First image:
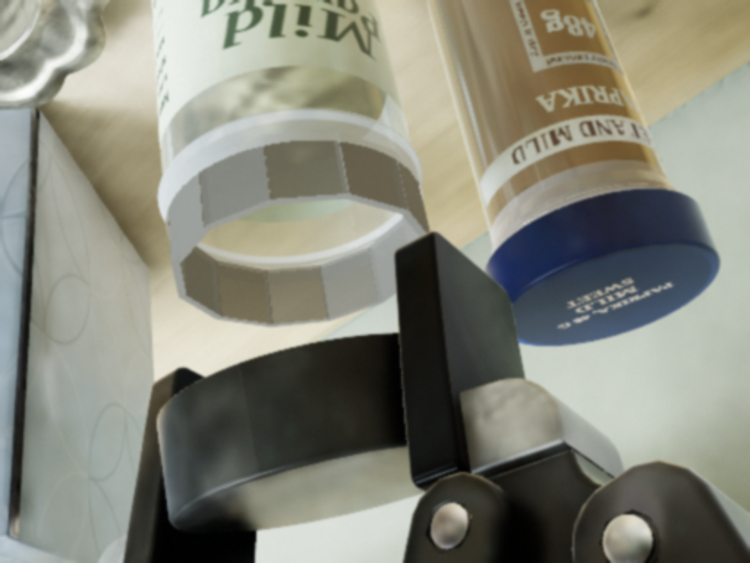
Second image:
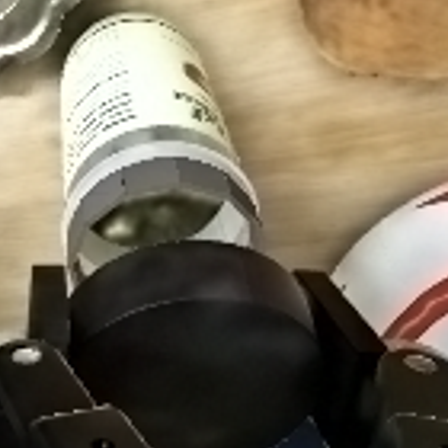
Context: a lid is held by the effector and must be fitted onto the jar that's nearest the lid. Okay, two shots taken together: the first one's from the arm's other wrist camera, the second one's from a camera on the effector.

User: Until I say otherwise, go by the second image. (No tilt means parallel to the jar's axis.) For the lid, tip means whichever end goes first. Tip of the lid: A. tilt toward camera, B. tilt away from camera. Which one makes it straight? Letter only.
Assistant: B

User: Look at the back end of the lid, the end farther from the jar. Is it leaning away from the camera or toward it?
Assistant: Away

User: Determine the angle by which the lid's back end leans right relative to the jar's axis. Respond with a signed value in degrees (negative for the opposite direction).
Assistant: -1

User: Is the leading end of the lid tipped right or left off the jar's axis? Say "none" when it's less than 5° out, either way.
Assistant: none

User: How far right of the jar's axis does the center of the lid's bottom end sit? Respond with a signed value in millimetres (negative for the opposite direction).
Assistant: -0.2
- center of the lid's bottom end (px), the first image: (321, 396)
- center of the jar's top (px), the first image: (304, 269)
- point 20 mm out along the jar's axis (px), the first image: (320, 375)
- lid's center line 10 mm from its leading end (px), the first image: (333, 457)
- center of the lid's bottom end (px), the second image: (179, 336)
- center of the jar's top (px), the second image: (167, 268)
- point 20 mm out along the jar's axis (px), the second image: (178, 325)
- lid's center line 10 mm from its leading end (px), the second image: (186, 374)
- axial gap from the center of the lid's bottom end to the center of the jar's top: 23.5 mm
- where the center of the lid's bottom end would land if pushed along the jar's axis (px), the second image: (166, 267)
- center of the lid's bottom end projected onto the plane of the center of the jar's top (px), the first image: (302, 269)
